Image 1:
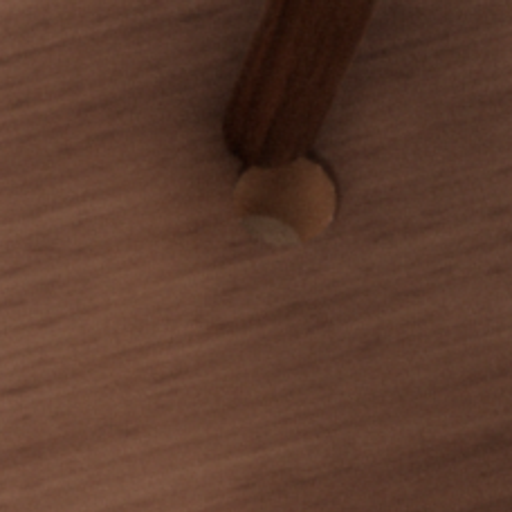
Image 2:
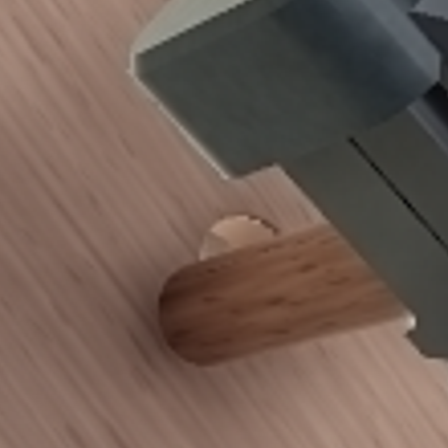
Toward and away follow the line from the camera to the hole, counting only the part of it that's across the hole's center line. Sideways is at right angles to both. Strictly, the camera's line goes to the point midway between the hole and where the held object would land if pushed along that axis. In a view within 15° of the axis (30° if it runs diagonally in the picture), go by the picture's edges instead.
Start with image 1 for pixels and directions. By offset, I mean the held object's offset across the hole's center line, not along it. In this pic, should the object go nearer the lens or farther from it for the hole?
Nearer

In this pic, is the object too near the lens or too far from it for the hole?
Too far

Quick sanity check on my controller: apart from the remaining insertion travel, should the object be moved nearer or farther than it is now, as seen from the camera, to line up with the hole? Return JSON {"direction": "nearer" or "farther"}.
{"direction": "nearer"}

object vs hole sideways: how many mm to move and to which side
5.4 mm, right

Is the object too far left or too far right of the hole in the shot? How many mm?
Left, 5.4 mm

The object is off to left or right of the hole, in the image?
Left
